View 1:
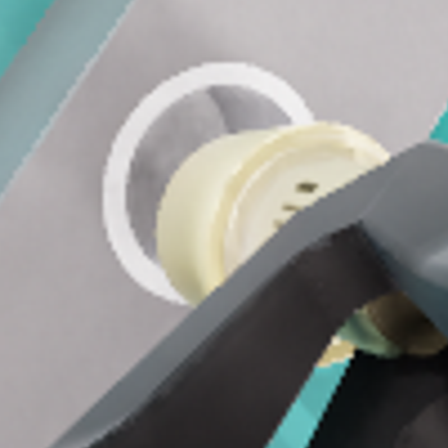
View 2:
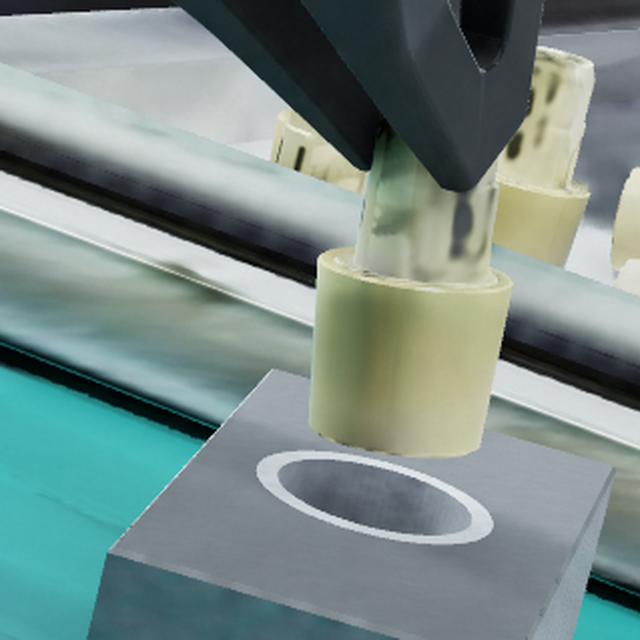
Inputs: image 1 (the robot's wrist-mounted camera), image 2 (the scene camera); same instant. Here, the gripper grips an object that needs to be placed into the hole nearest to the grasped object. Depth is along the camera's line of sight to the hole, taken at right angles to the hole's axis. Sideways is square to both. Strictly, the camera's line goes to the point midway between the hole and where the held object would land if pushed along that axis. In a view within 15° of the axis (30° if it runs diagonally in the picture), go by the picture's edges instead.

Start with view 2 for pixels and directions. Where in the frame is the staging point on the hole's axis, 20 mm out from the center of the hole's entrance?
[415, 332]

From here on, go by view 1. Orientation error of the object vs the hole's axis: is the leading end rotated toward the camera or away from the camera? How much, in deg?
away, 6.2°

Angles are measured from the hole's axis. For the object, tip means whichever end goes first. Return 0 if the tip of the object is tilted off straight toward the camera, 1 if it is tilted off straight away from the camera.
1

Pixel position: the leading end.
[242, 224]

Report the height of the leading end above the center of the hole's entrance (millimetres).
8 mm

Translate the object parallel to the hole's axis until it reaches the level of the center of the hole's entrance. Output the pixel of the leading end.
[211, 210]

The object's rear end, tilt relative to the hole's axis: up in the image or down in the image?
up

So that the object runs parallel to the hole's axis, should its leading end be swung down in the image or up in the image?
up

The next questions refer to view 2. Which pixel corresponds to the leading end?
[393, 436]

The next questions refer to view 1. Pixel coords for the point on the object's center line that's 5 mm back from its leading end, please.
[259, 228]

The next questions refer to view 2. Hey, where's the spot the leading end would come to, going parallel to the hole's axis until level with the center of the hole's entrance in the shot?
[376, 505]

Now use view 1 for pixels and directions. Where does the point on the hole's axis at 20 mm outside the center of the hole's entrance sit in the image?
[301, 214]

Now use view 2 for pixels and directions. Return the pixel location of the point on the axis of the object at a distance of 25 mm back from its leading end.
[422, 220]

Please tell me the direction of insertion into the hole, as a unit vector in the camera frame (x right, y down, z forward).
[-0.22, 0.95, 0.21]

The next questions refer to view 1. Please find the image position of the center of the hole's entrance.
[220, 182]

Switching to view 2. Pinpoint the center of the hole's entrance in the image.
[374, 496]
